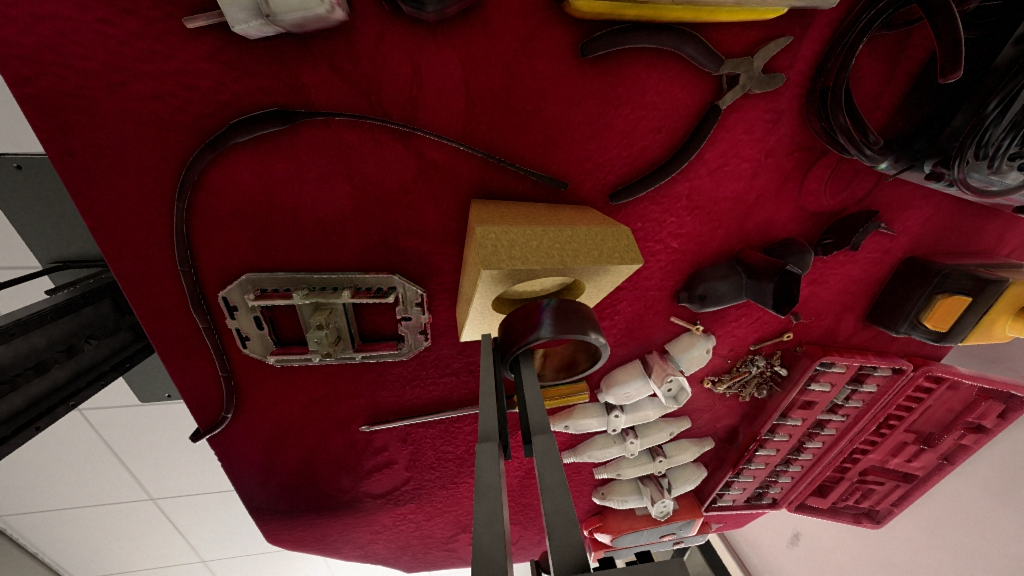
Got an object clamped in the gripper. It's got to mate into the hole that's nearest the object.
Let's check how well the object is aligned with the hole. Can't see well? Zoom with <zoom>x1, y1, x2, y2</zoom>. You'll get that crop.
<zoom>450, 220, 630, 400</zoom>
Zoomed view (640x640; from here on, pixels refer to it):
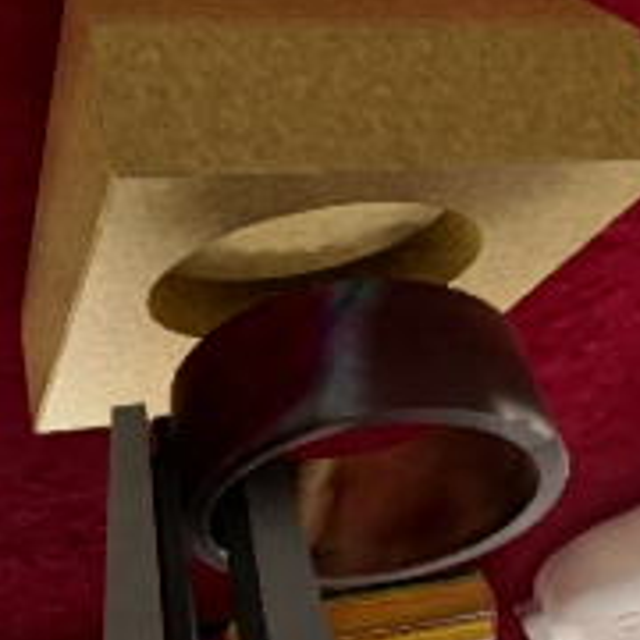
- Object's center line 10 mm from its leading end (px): (363, 455)
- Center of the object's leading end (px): (346, 386)
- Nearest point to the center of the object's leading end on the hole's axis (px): (344, 397)
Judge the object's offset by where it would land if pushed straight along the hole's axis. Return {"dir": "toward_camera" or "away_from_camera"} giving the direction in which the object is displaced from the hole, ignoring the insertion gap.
{"dir": "toward_camera"}
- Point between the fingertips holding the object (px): (194, 439)
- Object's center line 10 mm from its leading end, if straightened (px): (365, 464)
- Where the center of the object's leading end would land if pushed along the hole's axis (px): (317, 266)
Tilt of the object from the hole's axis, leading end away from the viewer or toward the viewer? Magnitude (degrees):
17° away
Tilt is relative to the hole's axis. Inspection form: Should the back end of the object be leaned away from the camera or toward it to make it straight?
The back end should be leaned 17° away from the camera.
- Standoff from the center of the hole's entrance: 16.7 mm
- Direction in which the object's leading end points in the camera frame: [-0.12, -0.74, 0.66]
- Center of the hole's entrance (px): (316, 280)
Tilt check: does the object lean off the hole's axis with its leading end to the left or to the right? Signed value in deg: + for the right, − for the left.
0
